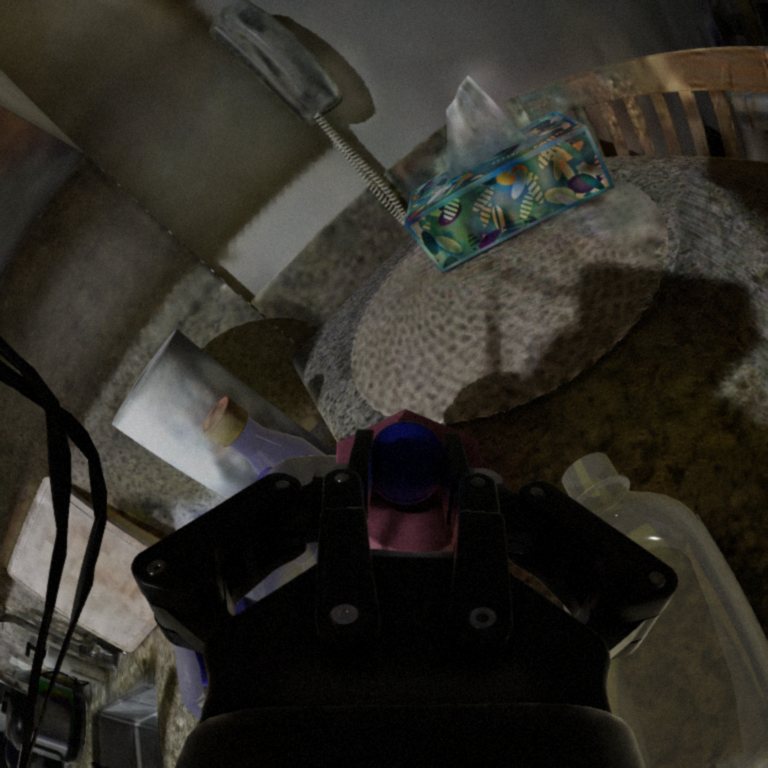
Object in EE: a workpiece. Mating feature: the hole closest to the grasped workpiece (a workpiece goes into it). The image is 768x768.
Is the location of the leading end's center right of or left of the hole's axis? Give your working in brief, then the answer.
Leading end at (405, 472), hole at (412, 477)
Gap along the axis ≈ 4.7 mm
Pushed straight in, it lands at (404, 477)
Its miss has a component of 8.1 px left
Scale that way ≈ 2.25 px/mm
Offset = 8.1 / 2.25 = 3.6 mm
Answer: Left
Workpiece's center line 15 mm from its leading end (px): (407, 455)
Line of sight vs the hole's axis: 28 deg
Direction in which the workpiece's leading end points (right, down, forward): [0.00, 0.64, 0.77]
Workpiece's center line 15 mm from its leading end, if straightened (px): (408, 454)
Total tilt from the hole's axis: 3 deg
